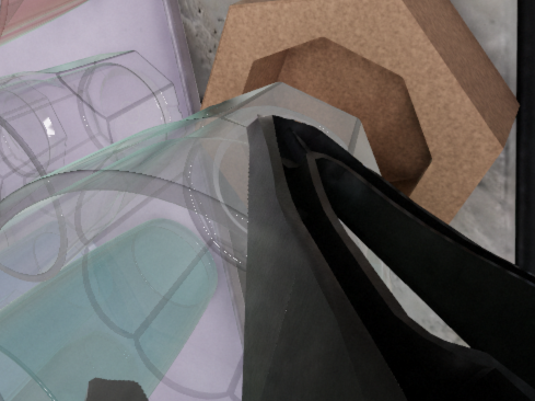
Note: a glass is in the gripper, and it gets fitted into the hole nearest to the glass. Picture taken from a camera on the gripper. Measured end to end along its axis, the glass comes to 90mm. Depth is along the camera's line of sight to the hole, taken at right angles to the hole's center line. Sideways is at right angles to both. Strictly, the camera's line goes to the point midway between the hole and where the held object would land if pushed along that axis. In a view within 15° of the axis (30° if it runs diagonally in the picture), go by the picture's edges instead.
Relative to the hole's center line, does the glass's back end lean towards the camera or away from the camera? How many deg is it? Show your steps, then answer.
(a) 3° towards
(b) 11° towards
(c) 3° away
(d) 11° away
If it were straight, the glass would be seen about 40° from end-on
It's seen about 29° from end-on
Its back end leans 40 - 29 = 11° towards the camera, so its leading end points away from the camera
Answer: b

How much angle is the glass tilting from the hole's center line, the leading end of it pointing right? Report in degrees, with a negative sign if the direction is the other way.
-5

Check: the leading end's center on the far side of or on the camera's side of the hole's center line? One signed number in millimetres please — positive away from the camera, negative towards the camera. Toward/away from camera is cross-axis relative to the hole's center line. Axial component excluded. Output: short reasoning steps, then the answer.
Leading end at [280, 183], hole at [322, 140]
Gap along the axis ≈ 28.2 mm
Pushed straight in, it lands at [316, 146]
Its miss has a component of 8.5 px away from the camera
Scale that way ≈ 2.37 px/mm
Offset = 8.5 / 2.37 = 3.6 mm
Answer: 3.6

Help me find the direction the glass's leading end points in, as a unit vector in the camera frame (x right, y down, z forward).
[0.35, -0.35, 0.87]
